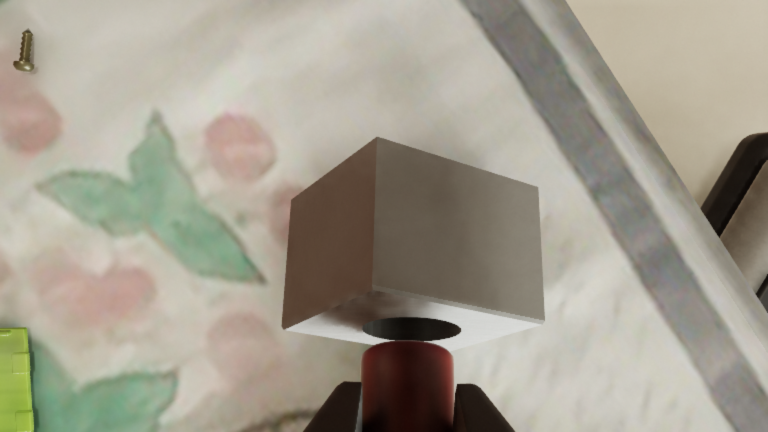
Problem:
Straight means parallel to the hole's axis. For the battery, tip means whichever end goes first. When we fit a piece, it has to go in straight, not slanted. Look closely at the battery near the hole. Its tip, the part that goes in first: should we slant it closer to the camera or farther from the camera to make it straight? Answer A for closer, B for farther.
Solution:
A

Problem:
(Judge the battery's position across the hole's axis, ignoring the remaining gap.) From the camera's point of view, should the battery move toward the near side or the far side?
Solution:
Toward the far side.

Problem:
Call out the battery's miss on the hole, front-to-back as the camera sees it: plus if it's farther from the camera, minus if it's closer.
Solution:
-2 mm

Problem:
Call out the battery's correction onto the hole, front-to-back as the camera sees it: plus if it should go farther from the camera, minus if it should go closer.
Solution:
+2 mm
